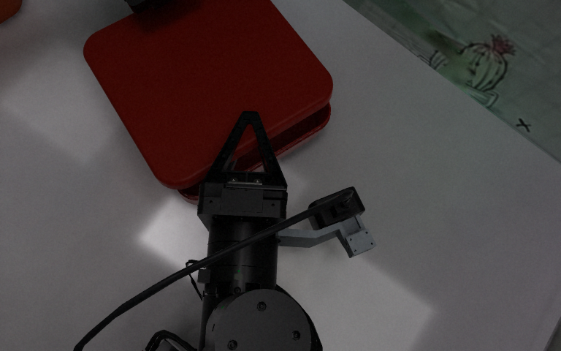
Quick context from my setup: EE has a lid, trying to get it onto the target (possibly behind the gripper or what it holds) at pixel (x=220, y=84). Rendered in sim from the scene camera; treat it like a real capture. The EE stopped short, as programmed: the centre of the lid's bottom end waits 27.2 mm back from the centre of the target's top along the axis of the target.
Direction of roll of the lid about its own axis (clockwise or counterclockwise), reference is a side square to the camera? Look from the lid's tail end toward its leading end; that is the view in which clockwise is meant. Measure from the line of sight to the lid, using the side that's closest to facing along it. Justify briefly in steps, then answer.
Across its leading end, its midline runs from (121, 119) to (287, 28)
Square to the camera, that would run from (112, 96) to (299, 48)
So it's rolled about 17° counterclockwise
Answer: Counterclockwise
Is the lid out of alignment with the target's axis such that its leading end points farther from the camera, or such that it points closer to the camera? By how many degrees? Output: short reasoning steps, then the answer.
If it were straight, the lid would be seen about 22° from end-on
It's seen about 34° from end-on
Its tail end leans 34 - 22 = 12° farther from the camera, so its leading end points closer to the camera
Answer: 12° closer
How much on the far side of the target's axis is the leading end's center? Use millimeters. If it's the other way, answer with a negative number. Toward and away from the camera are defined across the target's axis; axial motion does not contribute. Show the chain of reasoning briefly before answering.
Leading end at (207, 72), target at (220, 84)
Gap along the axis ≈ 27.2 mm
Pushed straight on, it lands at (207, 82)
Its miss has a component of 1.3 px farther from the camera
Scale that way ≈ 0.95 px/mm
Offset = 1.3 / 0.95 = 1.4 mm
Answer: 1.4
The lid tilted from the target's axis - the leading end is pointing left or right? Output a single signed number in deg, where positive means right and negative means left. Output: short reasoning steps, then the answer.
Leading end at (207, 72)
10 mm back along its center line: (206, 66)
If it were straight, that would be at (207, 68)
The difference has a component of 1.7 px left
At about 1.09 px/mm, that's 1.7 / 1.09 = 1.6 mm
Its tail end leans asin(1.6 / 10) = 9° that way, so its leading end points right
Answer: 9
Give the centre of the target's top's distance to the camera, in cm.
47.1 cm
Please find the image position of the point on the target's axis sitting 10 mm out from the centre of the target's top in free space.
(220, 80)
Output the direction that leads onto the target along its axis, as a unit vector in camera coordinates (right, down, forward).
[-0.15, 0.15, 0.98]
